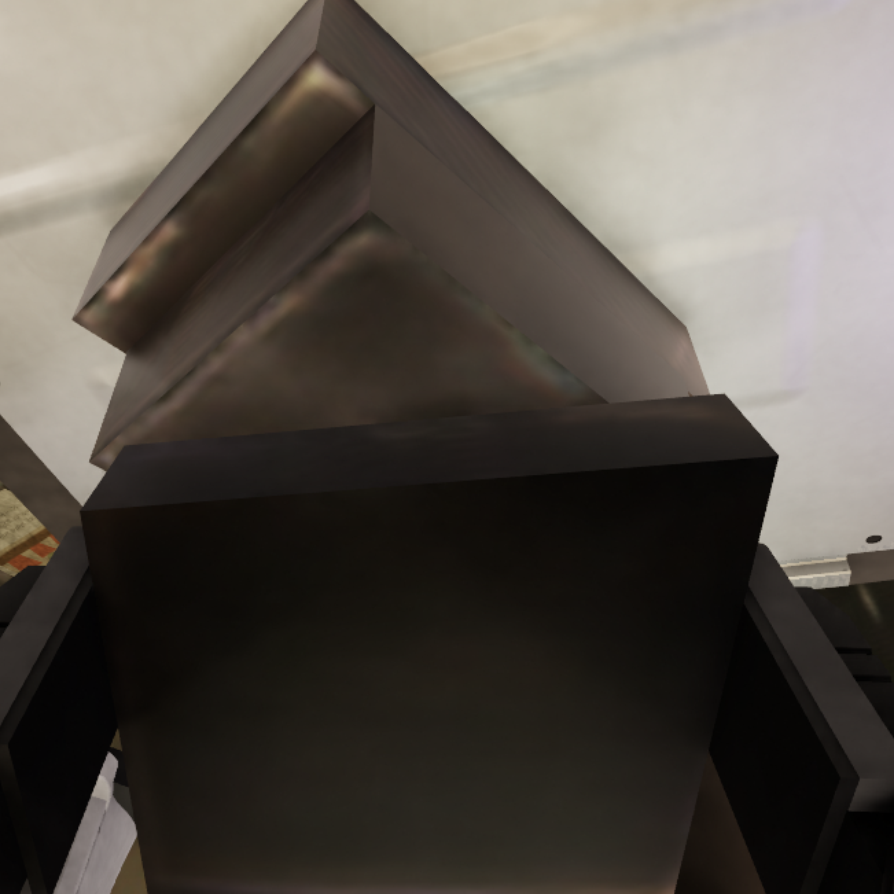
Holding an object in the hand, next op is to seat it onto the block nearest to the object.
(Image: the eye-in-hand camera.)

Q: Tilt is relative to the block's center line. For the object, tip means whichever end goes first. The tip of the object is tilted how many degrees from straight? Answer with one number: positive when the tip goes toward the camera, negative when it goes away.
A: -21.7°

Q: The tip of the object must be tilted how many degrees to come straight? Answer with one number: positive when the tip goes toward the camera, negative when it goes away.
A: +21.7°

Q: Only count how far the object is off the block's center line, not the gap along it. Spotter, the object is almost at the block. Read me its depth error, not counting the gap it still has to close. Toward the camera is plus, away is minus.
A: +6.9 mm

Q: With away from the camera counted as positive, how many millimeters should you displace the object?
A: 6.9 mm
